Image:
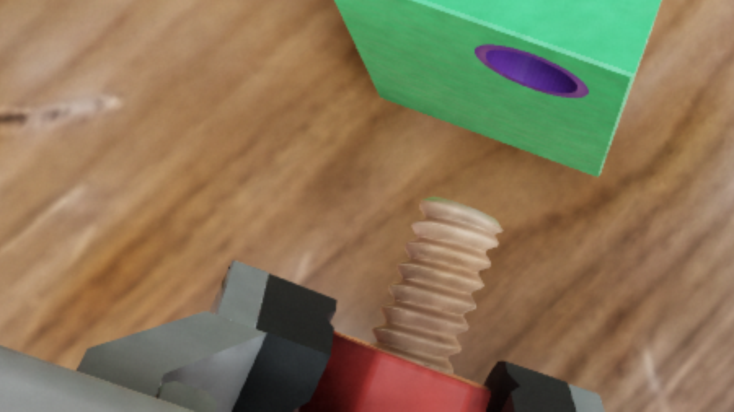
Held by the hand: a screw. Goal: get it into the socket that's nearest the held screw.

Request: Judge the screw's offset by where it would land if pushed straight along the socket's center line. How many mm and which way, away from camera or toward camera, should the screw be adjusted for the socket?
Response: 3.7 mm away from the camera.
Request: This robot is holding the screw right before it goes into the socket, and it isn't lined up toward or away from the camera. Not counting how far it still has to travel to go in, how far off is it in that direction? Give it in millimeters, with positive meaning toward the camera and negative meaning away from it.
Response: +3.7 mm
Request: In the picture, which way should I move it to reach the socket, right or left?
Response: right
